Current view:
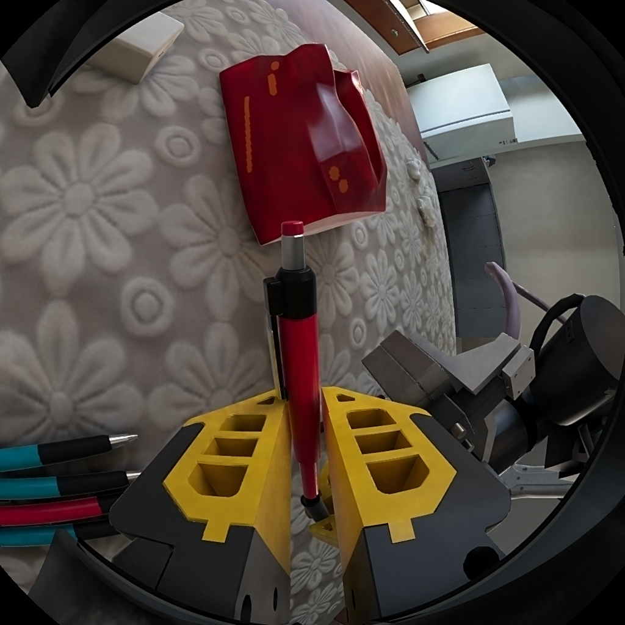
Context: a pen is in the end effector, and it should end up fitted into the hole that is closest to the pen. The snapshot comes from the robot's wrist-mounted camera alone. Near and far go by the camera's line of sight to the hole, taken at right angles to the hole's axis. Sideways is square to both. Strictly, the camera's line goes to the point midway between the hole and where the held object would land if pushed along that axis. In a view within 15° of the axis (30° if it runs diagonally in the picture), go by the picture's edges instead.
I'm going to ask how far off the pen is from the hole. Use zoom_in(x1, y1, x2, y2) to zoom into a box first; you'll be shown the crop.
zoom_in(270, 450, 370, 550)
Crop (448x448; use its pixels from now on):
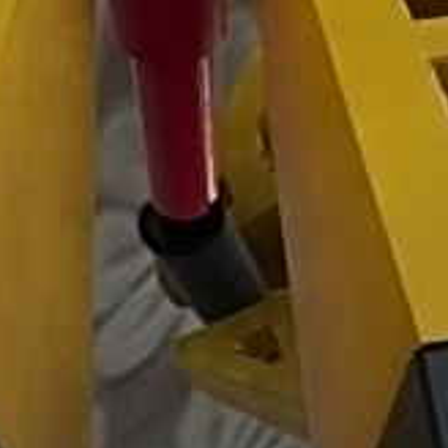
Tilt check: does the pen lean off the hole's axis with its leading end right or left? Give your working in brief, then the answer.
Leading end at (183, 191)
30 mm back along its center line: (171, 50)
If it were straight, that would be at (103, 47)
The difference has a component of 57.3 px right
At about 10.64 px/mm, that's 57.3 / 10.64 = 5.4 mm
Its tail end leans asin(5.4 / 30) = 10° that way, so its leading end points left
=> left
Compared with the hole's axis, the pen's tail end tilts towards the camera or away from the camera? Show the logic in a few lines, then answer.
Leading end at (183, 191)
30 mm back along its center line: (171, 50)
If it were straight, that would be at (103, 47)
The difference has a component of 28.6 px towards the camera
At about 8.17 px/mm, that's 28.6 / 8.17 = 3.5 mm
Its tail end leans asin(3.5 / 30) = 7° that way, so its leading end points away from the camera
=> towards
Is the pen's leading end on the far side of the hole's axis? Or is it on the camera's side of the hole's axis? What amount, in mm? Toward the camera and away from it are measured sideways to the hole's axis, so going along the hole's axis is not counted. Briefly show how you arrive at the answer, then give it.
Leading end at (183, 191), hole at (181, 219)
Gap along the axis ≈ 10.5 mm
Pushed straight in, it lands at (206, 230)
Its miss has a component of 21.4 px towards the camera
Scale that way ≈ 7.01 px/mm
Offset = 21.4 / 7.01 = 3.1 mm
=> camera's side, 3.1 mm
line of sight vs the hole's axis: 31°
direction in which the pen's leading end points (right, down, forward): [0.03, 0.90, 0.43]
